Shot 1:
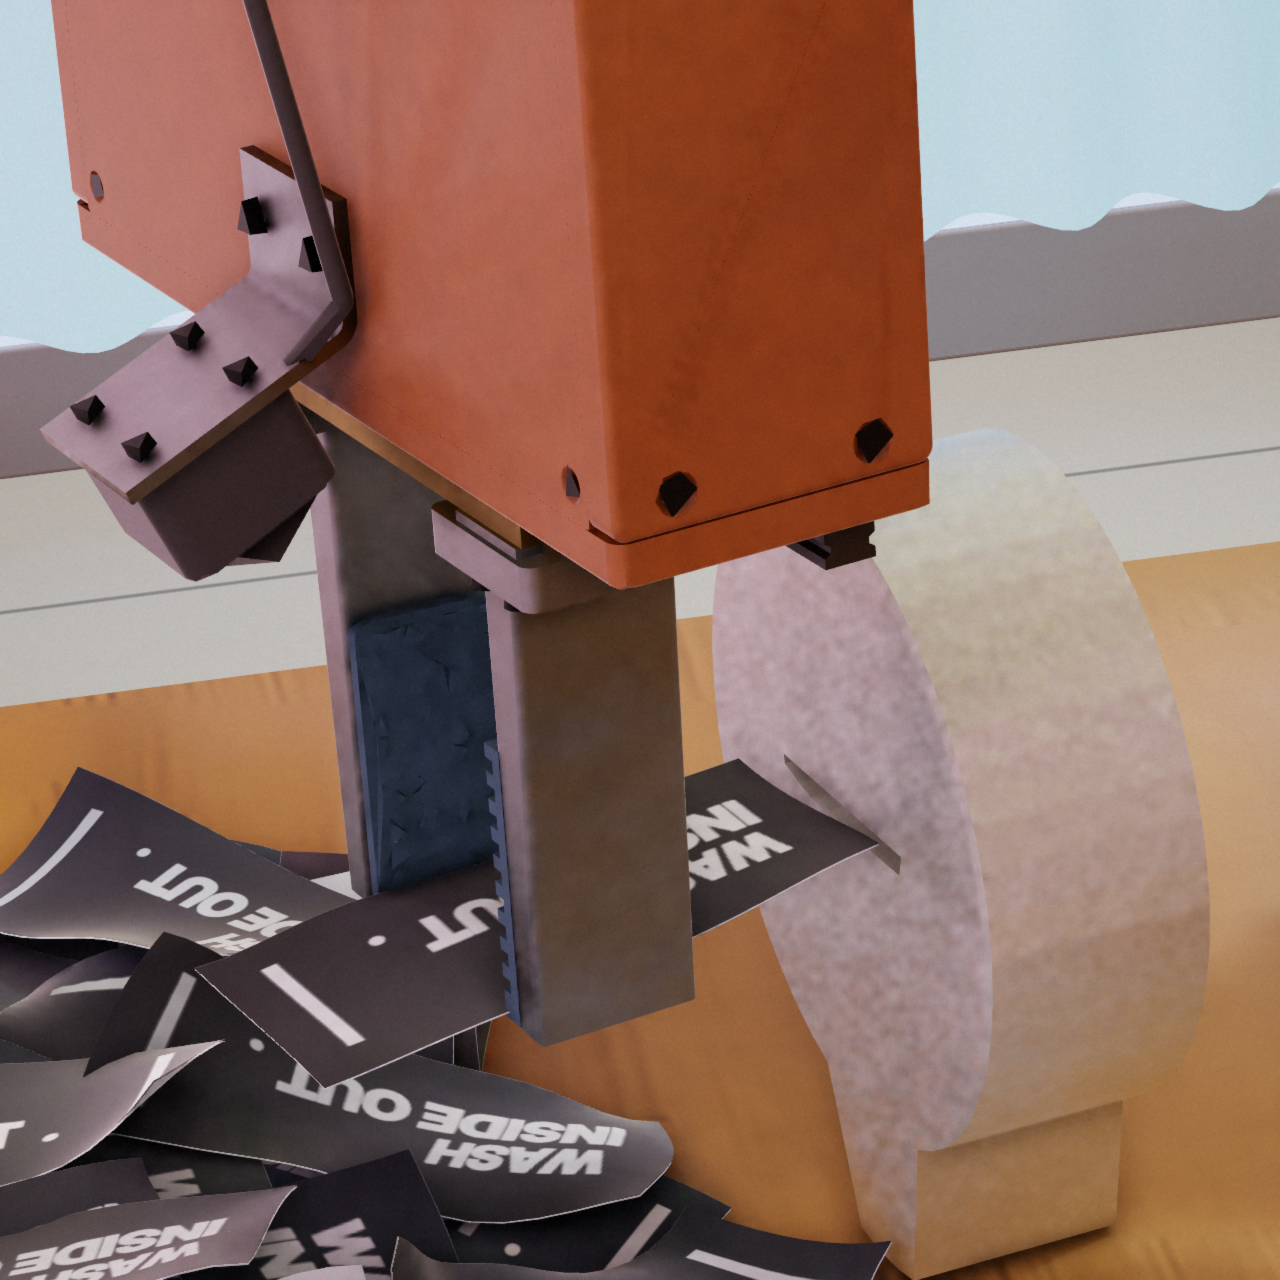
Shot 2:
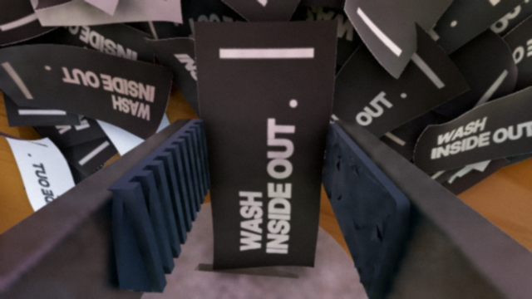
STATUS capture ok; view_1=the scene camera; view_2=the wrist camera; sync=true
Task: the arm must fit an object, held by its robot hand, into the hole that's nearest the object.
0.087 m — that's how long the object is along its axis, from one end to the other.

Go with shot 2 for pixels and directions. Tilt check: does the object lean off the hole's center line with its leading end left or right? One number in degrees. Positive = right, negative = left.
8
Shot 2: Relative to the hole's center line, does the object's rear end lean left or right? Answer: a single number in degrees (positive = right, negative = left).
-8
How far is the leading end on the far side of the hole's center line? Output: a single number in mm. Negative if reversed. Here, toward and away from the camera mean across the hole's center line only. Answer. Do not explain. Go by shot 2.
0.9
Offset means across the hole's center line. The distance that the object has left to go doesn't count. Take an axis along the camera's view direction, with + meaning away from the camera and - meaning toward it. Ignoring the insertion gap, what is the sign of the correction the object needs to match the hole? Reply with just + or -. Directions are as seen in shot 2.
-
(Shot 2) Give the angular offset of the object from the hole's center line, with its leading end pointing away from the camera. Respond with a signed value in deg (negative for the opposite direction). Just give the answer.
-4
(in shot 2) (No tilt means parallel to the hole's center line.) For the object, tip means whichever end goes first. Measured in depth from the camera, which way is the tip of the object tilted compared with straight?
Toward the camera
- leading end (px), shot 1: (813, 804)
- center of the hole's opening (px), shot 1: (841, 815)
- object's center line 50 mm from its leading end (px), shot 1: (500, 931)
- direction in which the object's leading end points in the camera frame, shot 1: [0.86, -0.33, 0.38]
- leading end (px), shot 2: (263, 268)
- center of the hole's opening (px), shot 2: (247, 270)
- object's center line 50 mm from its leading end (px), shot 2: (263, 148)
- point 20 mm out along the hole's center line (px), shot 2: (253, 231)
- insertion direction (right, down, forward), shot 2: [-0.14, 0.92, 0.38]
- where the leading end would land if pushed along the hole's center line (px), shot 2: (263, 271)
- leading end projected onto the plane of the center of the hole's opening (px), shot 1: (824, 801)
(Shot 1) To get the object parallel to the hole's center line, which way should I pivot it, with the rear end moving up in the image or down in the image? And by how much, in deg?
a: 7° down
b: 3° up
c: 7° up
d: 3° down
c
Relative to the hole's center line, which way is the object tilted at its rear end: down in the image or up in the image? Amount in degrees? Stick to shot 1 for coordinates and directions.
down, 7°
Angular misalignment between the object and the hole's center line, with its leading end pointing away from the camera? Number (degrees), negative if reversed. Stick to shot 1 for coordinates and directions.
5
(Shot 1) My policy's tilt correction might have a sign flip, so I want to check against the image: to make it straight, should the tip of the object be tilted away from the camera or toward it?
The tip should be tilted toward the camera.
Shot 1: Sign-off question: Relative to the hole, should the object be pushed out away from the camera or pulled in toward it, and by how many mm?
In toward the camera, 5.6 mm
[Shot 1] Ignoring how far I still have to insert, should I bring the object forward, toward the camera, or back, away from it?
I should bring it forward.
